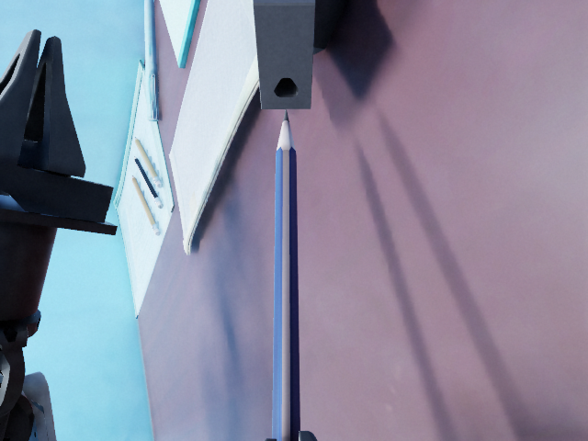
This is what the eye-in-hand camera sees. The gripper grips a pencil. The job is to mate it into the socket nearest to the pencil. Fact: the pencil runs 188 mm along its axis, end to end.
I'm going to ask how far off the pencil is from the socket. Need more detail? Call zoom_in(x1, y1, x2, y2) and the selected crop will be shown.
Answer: zoom_in(220, 50, 350, 180)
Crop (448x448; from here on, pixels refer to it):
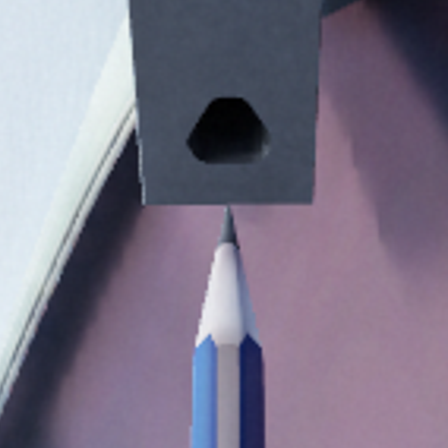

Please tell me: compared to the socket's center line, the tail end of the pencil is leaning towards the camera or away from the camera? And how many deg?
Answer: Away, 7.5 deg

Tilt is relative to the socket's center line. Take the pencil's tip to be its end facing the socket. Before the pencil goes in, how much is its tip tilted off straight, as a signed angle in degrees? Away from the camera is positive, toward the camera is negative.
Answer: -7.5°

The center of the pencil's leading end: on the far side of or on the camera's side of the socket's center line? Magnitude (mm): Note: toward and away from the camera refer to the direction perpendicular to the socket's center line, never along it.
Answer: Far side, 4.7 mm

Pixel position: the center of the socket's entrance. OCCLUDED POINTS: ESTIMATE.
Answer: (229, 134)

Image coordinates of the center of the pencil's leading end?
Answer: (228, 207)

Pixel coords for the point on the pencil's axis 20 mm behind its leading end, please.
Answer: (228, 360)

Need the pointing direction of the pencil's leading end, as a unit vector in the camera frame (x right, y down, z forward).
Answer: [-0.01, -0.89, 0.45]

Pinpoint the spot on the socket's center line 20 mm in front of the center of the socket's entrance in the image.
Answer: (229, 265)

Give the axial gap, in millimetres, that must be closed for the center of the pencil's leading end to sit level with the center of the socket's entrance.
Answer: 6.1 mm

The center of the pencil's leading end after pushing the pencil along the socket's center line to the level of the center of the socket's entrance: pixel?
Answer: (228, 169)

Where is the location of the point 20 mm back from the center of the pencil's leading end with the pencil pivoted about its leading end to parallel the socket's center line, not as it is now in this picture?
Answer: (227, 343)
